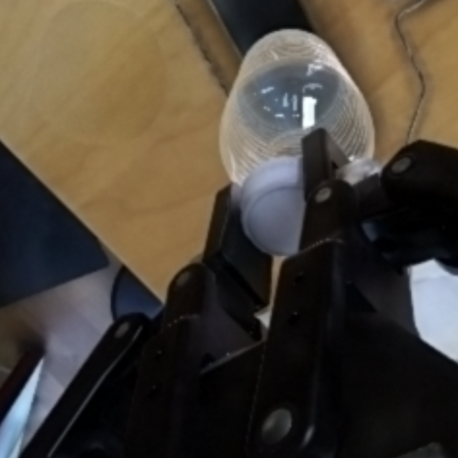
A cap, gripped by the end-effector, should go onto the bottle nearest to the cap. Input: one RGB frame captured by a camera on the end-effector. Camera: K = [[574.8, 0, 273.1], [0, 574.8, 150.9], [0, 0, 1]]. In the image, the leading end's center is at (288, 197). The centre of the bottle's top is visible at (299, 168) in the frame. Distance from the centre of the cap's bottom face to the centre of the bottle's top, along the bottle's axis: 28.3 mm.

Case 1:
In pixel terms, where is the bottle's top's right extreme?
(340, 165)
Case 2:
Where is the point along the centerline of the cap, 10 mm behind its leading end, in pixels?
(289, 218)
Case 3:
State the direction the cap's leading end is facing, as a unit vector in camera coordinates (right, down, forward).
[-0.01, -0.50, 0.86]
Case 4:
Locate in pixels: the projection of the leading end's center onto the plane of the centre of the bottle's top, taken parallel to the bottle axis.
(287, 167)
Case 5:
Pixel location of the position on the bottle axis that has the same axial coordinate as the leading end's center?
(302, 199)
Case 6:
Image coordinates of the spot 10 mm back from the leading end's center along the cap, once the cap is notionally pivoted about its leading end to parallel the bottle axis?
(288, 210)
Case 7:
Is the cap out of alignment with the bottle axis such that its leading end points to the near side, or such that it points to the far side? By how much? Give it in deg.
Near side, 14°
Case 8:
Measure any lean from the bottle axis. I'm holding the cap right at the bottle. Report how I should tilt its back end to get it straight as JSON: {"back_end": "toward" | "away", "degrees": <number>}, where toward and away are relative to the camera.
{"back_end": "toward", "degrees": 14}
